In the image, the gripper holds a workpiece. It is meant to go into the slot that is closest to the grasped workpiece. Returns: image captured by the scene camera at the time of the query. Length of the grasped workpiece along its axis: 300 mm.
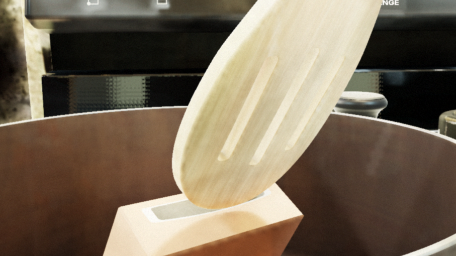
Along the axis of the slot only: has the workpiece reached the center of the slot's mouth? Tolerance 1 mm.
no
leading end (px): [225, 203]
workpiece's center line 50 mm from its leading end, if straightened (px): [281, 83]

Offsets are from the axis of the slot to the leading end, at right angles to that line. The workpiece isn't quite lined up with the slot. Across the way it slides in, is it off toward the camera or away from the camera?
toward

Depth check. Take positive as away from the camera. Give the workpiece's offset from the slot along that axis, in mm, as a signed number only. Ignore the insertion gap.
-2.7
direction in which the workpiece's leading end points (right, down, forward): [-0.36, 0.78, 0.52]
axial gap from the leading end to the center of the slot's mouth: 4.1 mm
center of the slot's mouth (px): [213, 202]
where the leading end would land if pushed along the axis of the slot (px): [221, 211]
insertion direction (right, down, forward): [-0.36, 0.78, 0.52]
